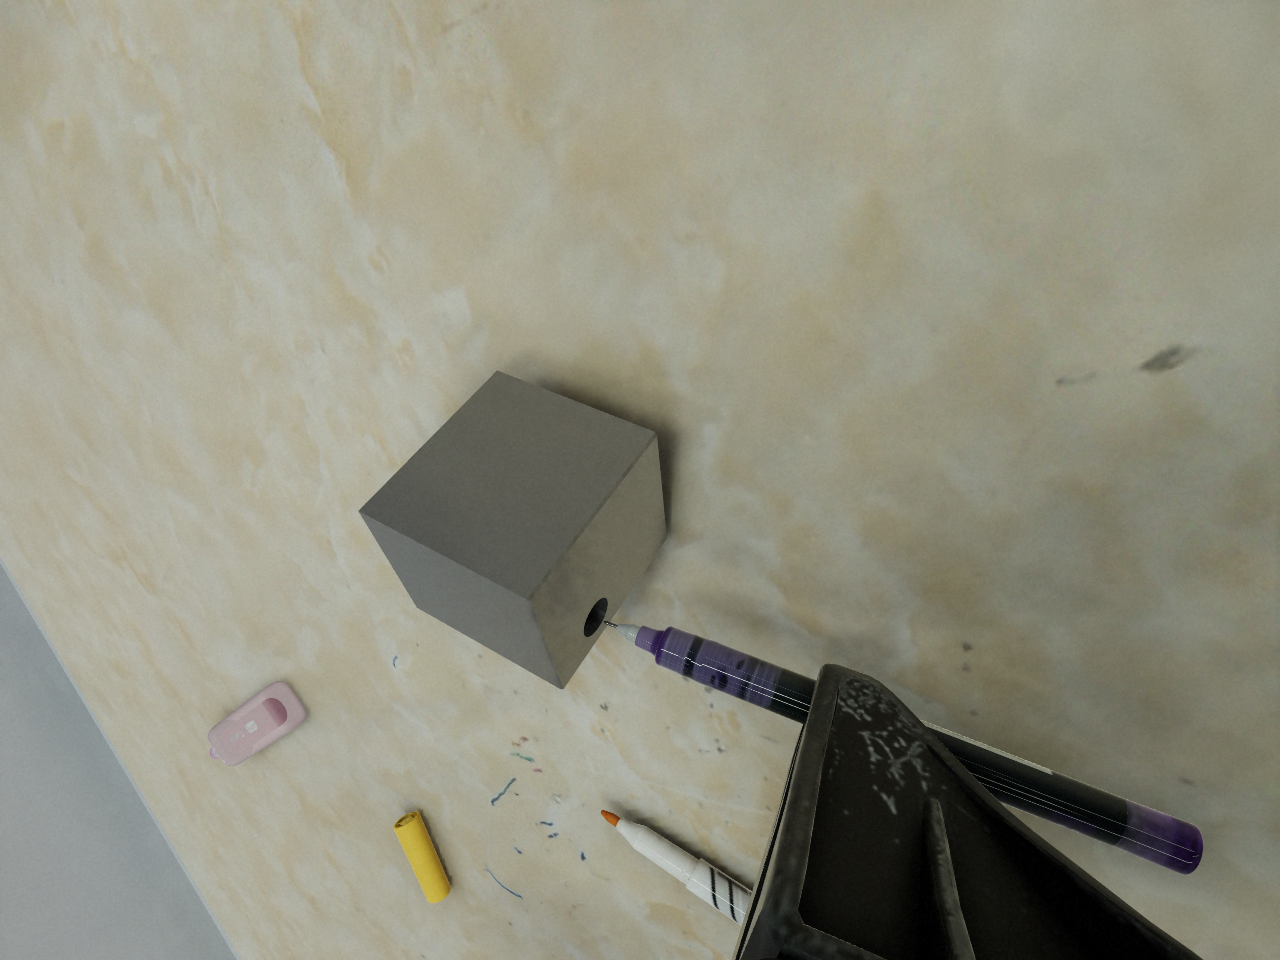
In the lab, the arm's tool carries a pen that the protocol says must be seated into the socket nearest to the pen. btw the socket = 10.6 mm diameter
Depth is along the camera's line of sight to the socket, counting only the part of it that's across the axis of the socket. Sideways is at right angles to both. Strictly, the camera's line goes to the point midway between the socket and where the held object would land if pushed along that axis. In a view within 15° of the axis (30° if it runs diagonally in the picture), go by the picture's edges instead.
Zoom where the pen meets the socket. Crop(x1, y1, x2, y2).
crop(520, 530, 740, 750)
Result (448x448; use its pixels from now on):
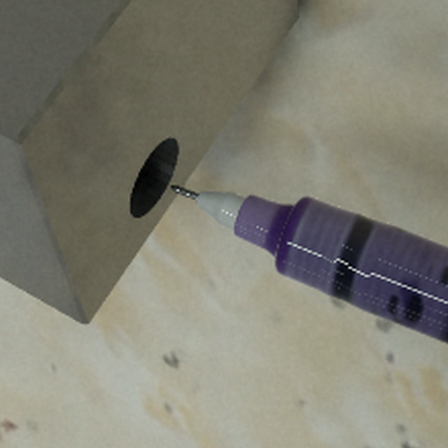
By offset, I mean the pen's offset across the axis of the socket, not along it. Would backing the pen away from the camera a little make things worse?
No
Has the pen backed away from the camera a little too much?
No
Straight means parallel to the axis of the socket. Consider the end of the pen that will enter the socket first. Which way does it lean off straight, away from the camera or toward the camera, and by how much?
Toward the camera, 6°
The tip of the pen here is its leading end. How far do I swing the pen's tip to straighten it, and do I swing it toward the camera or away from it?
6°, away from the camera
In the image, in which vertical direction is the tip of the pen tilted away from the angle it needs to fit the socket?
Down
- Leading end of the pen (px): [170, 186]
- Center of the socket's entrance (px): [154, 177]
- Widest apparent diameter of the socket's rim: 88 px
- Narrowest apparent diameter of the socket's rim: 31 px
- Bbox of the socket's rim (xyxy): [129, 137, 178, 217]
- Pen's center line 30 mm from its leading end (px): [418, 283]
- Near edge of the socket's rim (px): [140, 170]
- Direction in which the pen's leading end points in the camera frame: [-0.92, -0.30, 0.26]
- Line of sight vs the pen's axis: 76°
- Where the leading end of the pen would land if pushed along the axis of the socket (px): [131, 166]
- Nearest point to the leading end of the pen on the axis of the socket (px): [193, 197]
